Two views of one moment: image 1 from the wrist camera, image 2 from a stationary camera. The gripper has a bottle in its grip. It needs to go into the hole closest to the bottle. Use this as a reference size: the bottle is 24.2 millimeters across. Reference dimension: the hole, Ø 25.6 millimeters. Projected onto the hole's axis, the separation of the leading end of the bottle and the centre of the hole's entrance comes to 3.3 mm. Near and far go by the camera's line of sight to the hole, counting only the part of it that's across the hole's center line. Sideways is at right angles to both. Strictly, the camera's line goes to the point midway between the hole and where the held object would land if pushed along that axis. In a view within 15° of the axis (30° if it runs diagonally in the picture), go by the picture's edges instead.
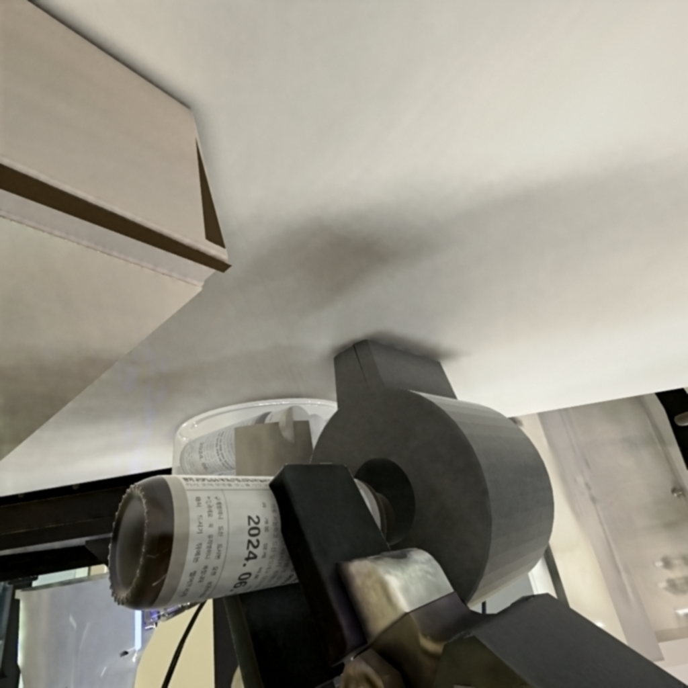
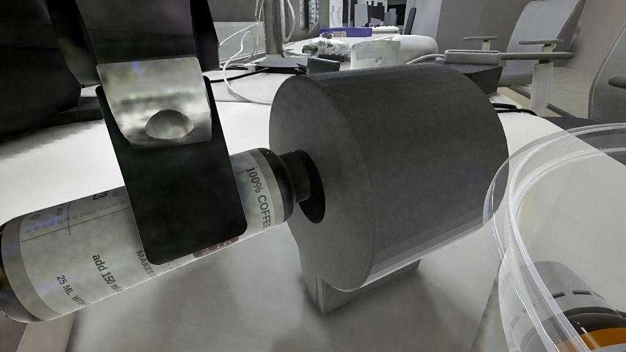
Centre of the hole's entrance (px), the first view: (380, 500)
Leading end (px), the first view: (374, 520)
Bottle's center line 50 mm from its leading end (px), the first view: (223, 533)
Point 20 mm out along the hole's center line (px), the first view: (336, 506)
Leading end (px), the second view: (297, 175)
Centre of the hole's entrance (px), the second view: (306, 186)
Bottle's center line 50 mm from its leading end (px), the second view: (119, 238)
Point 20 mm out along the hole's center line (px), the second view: (248, 203)
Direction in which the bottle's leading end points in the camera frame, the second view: [0.85, -0.31, 0.42]
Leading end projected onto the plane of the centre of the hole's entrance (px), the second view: (306, 173)
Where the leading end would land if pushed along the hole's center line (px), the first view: (381, 519)
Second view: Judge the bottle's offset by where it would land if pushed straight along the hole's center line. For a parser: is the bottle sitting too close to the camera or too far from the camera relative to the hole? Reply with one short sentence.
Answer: It is too close to the camera.
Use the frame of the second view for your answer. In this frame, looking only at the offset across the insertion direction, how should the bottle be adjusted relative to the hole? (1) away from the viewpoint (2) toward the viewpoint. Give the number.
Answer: 1
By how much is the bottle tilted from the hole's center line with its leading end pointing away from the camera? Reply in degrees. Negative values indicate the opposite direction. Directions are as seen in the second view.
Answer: 1
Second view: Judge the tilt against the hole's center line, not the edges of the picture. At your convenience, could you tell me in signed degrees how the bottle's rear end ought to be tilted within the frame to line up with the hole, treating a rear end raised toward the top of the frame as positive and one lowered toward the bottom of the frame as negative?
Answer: +5°
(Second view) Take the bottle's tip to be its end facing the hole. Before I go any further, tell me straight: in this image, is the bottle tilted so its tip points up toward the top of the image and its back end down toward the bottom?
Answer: Yes
